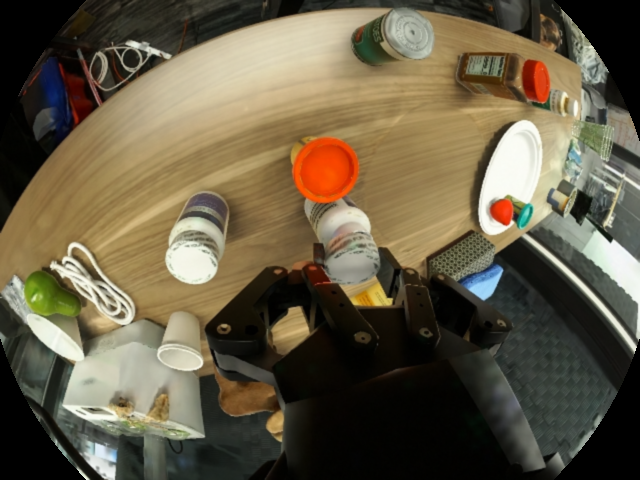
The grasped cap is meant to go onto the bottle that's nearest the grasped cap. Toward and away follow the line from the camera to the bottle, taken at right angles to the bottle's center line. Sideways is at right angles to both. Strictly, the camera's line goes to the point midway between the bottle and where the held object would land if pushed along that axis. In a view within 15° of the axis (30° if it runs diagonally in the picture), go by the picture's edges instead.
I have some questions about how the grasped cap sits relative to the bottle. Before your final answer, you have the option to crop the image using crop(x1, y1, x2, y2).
crop(290, 190, 390, 290)
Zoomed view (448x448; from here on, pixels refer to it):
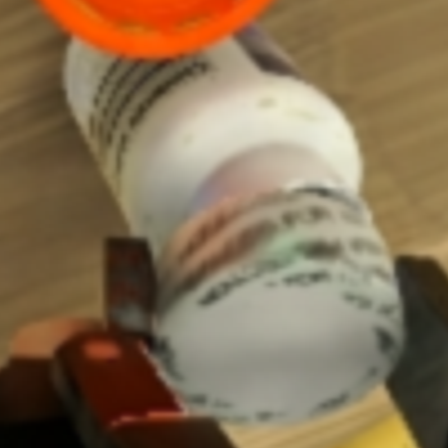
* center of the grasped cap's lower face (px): (271, 275)
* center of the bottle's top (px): (292, 258)
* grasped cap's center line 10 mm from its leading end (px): (277, 320)
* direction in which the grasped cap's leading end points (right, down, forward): [0.00, -0.67, 0.74]
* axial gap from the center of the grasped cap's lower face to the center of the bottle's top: 7.0 mm
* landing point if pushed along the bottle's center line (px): (255, 251)
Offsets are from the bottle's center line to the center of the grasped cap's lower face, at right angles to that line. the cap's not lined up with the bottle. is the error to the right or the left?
to the left
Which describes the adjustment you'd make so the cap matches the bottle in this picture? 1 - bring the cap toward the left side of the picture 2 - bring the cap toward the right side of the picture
2
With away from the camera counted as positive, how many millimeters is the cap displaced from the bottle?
-6.2 mm
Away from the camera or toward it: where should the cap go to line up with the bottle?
Away from it
